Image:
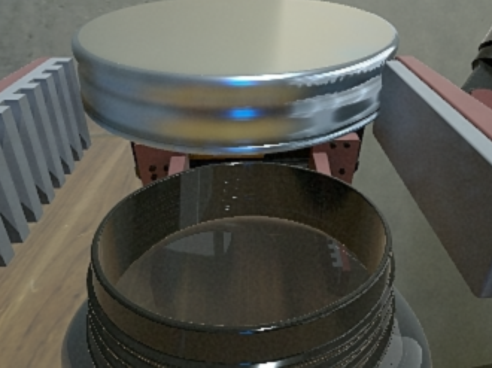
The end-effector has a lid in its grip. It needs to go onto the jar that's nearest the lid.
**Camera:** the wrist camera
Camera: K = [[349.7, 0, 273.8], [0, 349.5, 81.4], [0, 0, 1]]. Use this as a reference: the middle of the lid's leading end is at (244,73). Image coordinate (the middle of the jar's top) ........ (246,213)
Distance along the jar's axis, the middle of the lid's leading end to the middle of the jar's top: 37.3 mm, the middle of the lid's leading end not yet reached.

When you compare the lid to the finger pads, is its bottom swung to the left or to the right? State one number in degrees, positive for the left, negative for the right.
-1
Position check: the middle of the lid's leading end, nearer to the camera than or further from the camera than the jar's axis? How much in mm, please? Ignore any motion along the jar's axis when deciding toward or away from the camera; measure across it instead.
further, 11.1 mm
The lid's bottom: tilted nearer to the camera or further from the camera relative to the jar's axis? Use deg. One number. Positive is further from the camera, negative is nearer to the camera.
15
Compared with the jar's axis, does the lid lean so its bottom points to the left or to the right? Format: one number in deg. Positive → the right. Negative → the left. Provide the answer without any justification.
1
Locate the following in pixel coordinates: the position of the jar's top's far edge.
(246,161)
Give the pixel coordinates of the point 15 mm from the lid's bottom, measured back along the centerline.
(243,23)
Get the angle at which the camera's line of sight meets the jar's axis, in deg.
61°
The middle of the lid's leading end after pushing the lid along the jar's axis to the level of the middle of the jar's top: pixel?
(244,194)
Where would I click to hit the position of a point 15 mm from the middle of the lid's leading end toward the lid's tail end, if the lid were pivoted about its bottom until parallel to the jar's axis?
(244,21)
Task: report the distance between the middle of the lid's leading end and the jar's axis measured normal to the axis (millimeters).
11.1 mm
